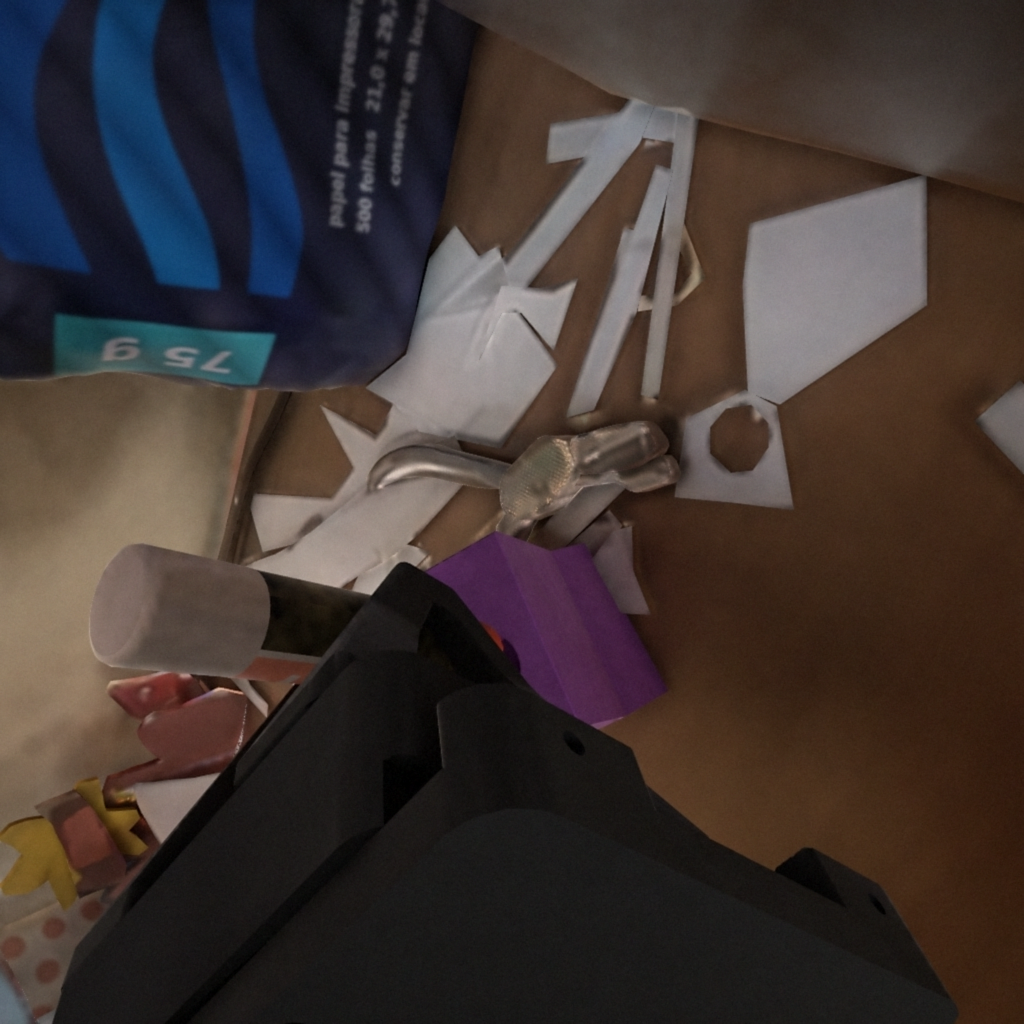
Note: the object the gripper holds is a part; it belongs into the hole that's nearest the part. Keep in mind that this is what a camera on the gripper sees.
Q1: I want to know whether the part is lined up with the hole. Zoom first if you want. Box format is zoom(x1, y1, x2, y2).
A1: zoom(250, 460, 720, 930)
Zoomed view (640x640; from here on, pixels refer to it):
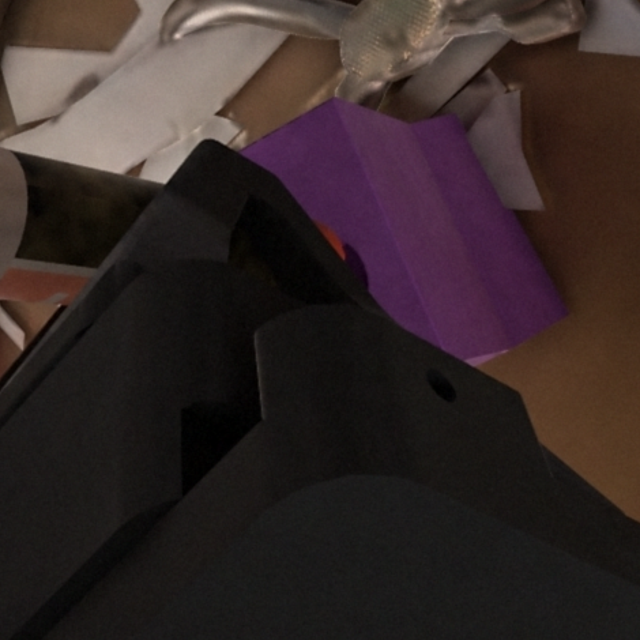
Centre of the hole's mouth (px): (319, 287)
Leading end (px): (308, 271)
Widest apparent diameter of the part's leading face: 104 px
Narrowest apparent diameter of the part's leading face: 77 px
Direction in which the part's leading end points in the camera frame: [0.61, 0.24, 0.76]
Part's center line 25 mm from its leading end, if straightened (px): (234, 270)
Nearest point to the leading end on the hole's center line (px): (284, 287)
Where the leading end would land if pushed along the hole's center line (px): (342, 271)

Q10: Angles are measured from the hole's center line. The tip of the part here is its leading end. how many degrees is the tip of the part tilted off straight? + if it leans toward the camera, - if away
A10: +15°

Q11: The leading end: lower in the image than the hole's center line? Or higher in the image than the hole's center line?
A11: Higher

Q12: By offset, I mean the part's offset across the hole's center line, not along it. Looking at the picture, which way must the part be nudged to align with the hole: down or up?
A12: Down

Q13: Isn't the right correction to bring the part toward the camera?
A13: No

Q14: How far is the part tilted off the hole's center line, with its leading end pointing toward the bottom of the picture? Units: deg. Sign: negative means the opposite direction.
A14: 6

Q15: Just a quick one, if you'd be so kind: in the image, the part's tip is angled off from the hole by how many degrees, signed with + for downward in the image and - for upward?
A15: +6°
